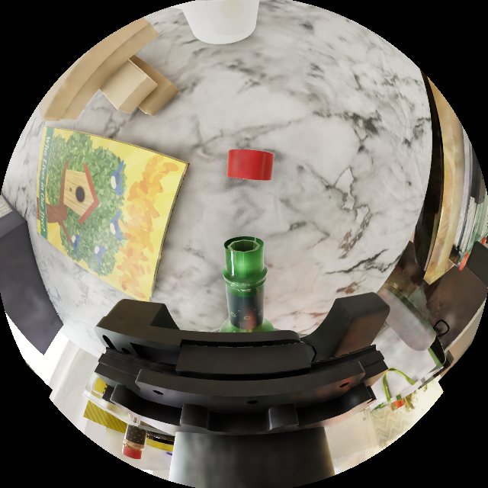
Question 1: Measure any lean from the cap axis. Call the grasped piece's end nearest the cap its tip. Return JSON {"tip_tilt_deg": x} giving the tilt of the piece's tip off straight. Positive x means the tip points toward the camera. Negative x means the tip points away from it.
{"tip_tilt_deg": -4}
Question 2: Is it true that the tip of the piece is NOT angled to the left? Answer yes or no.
no
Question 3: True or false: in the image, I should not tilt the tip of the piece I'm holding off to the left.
True
